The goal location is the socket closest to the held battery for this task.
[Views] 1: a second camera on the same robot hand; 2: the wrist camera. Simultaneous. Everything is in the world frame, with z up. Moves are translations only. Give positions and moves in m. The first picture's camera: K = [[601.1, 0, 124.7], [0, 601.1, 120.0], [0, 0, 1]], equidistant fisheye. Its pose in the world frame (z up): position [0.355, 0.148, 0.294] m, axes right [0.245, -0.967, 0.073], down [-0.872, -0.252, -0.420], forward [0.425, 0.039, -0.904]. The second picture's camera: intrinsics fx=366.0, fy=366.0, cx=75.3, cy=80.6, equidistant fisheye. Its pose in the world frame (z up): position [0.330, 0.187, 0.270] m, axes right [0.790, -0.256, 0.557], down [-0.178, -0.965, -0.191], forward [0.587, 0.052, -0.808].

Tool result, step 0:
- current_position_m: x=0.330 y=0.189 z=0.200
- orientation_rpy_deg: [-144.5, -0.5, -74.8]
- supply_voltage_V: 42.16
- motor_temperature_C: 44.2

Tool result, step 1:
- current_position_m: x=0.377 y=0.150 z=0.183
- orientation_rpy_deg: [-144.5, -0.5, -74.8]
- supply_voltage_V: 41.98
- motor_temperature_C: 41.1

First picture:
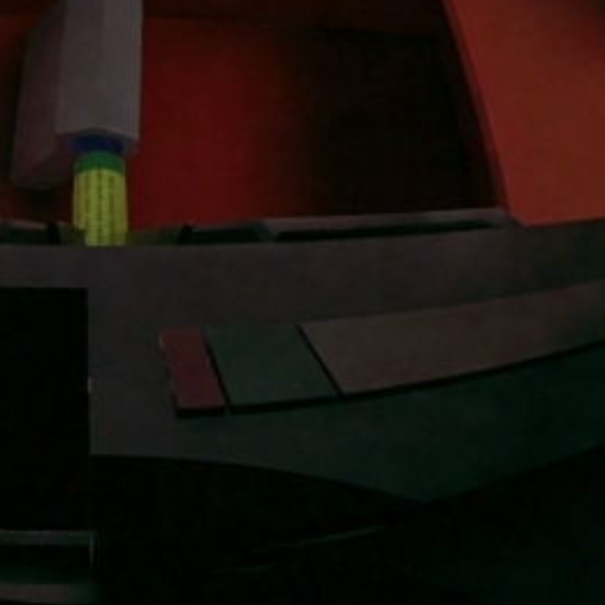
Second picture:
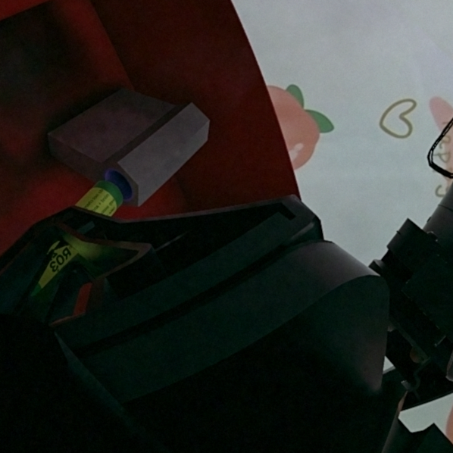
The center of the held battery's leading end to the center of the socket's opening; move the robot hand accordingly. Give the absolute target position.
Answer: x=0.379 y=0.151 z=0.185

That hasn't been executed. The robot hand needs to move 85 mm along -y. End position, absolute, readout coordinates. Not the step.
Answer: x=0.377 y=0.065 z=0.183

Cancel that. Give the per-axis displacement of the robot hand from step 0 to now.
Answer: x=0.047 y=-0.039 z=-0.017
